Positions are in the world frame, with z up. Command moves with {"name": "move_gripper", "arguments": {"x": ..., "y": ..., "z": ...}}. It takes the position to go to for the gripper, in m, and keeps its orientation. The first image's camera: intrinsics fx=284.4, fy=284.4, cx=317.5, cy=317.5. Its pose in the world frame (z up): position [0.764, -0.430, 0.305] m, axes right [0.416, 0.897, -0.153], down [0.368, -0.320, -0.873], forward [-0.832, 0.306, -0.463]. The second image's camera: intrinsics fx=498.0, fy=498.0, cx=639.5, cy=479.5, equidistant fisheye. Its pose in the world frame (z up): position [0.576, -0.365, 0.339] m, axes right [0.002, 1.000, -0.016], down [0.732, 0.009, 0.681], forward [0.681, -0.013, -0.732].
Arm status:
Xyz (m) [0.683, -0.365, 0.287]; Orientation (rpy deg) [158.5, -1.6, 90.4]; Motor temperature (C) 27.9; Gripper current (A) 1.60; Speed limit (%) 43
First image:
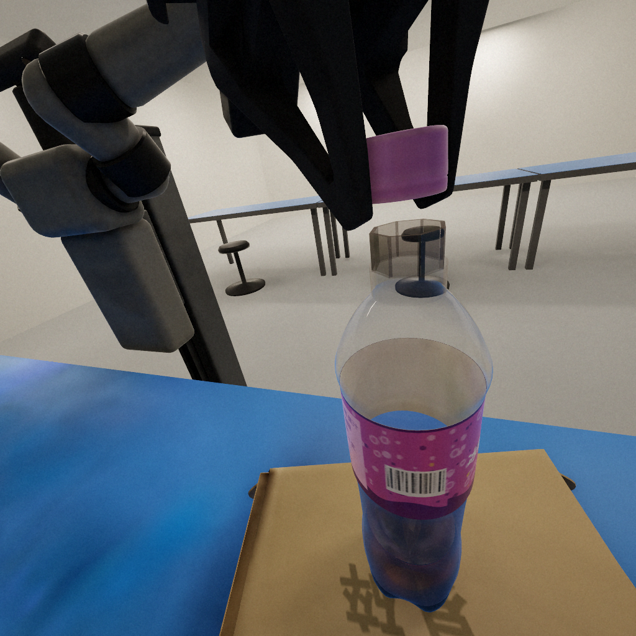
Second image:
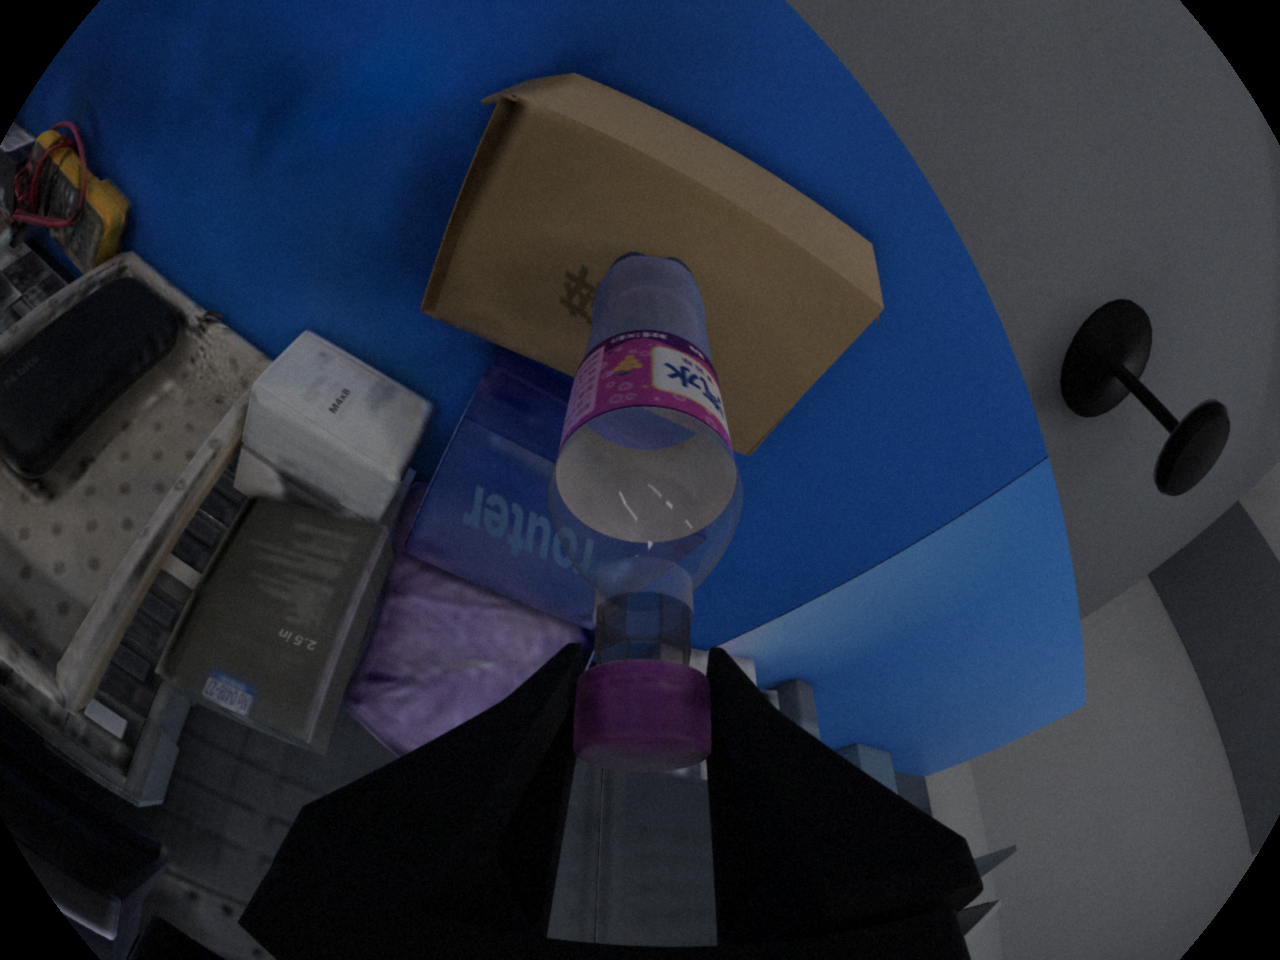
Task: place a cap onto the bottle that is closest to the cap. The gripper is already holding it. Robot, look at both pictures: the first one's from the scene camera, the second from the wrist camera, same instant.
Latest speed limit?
43%
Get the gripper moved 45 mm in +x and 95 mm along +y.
{"name": "move_gripper", "arguments": {"x": 0.728, "y": -0.270, "z": 0.287}}
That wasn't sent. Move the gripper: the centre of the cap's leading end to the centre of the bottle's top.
{"name": "move_gripper", "arguments": {"x": 0.688, "y": -0.365, "z": 0.277}}
